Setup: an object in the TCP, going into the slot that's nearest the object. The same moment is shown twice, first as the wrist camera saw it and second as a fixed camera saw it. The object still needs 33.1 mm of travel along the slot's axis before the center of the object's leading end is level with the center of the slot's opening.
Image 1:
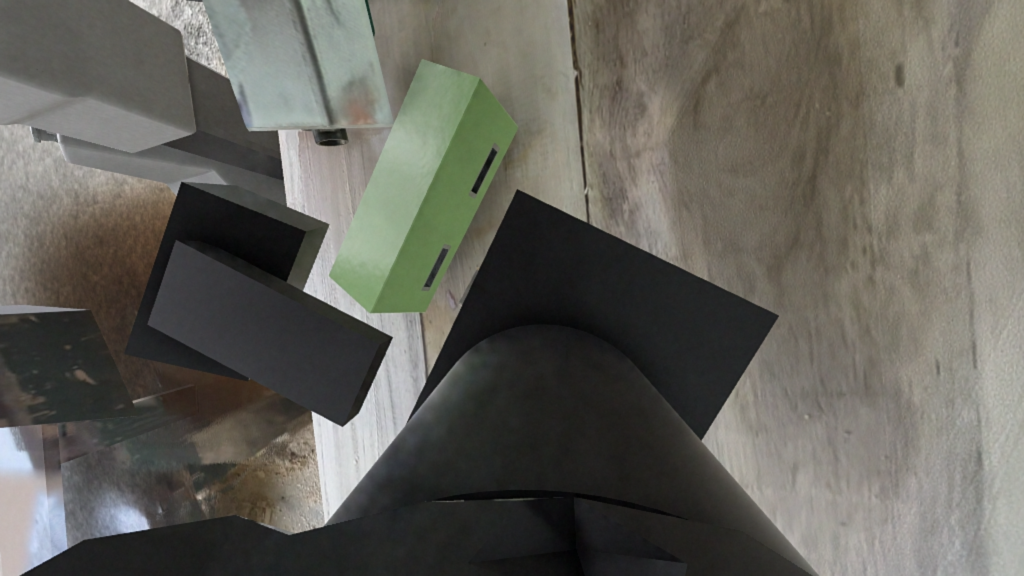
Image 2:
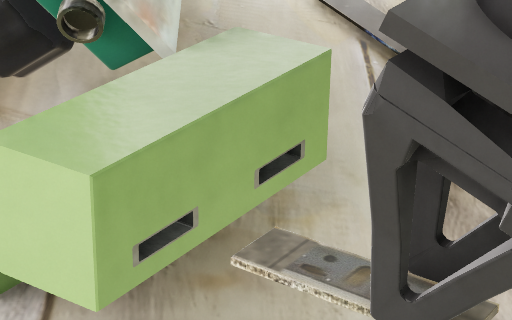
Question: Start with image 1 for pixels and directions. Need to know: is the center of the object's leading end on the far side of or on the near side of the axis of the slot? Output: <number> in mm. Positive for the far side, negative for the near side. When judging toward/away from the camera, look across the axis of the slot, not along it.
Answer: -6.2
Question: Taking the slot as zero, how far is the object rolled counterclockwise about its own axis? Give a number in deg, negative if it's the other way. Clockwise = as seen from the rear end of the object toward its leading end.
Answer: -1
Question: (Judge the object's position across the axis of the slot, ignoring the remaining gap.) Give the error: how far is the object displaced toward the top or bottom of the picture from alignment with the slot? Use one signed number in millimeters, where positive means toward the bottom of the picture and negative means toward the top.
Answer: -2.9 mm
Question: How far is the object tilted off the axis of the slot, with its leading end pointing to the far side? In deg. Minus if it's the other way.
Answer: -1
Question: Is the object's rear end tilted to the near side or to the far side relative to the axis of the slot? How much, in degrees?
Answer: Far side, 1 deg
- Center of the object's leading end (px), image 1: (468, 285)
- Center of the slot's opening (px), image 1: (436, 268)
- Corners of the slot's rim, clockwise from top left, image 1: (442, 248), (448, 249), (430, 287), (423, 286)
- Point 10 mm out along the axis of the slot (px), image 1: (446, 275)
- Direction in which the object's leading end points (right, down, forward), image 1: [-0.77, -0.51, 0.38]
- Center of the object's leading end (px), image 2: (253, 244)
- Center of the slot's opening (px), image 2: (166, 235)
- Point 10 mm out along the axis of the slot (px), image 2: (189, 244)
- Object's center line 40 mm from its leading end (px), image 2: (358, 282)
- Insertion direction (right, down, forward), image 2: [-0.83, -0.25, 0.50]
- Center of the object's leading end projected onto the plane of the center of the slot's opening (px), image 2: (174, 217)
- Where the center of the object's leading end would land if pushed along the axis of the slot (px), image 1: (434, 261)
